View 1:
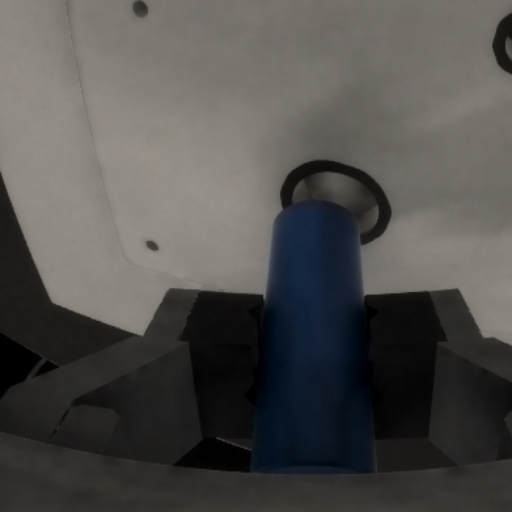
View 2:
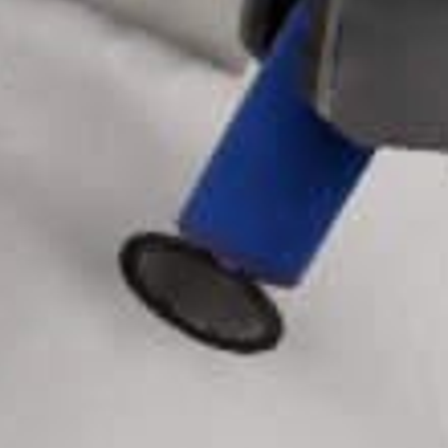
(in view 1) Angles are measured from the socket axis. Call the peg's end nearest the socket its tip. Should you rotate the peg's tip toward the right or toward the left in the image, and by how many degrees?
Toward the right, 14°
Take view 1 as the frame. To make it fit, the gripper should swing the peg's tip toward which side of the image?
Right
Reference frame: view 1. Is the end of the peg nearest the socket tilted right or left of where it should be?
left
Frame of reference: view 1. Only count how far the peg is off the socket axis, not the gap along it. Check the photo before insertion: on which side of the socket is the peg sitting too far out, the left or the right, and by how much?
The left, 1.8 mm
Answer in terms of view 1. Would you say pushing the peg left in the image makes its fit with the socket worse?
Yes
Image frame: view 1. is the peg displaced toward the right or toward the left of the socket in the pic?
toward the left
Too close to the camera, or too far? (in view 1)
Too far.
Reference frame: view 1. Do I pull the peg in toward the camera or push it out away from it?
Pull it in toward the camera, 0.9 mm.
